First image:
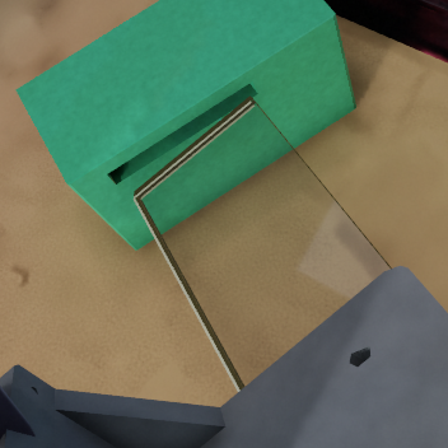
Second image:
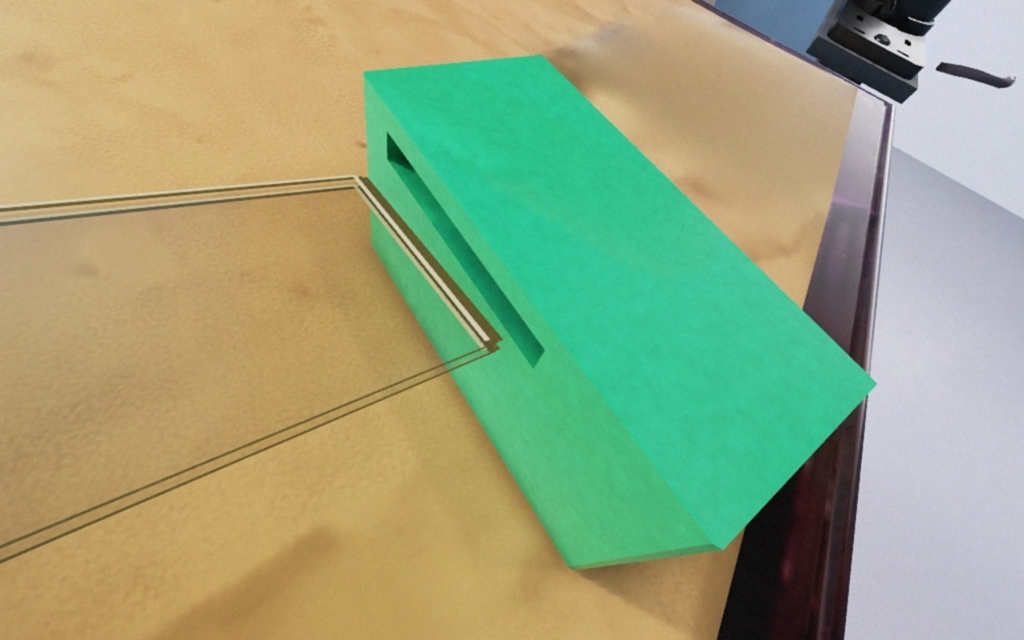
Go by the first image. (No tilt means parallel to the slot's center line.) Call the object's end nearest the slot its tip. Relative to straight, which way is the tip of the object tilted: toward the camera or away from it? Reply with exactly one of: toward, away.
away

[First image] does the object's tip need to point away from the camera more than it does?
no

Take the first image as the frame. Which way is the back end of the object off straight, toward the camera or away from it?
Toward the camera, by 7.9°.

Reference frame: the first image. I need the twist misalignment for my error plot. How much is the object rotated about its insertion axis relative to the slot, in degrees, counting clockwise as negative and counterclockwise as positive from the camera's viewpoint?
10.6°

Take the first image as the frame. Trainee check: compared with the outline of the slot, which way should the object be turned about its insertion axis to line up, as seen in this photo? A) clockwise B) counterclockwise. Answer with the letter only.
A
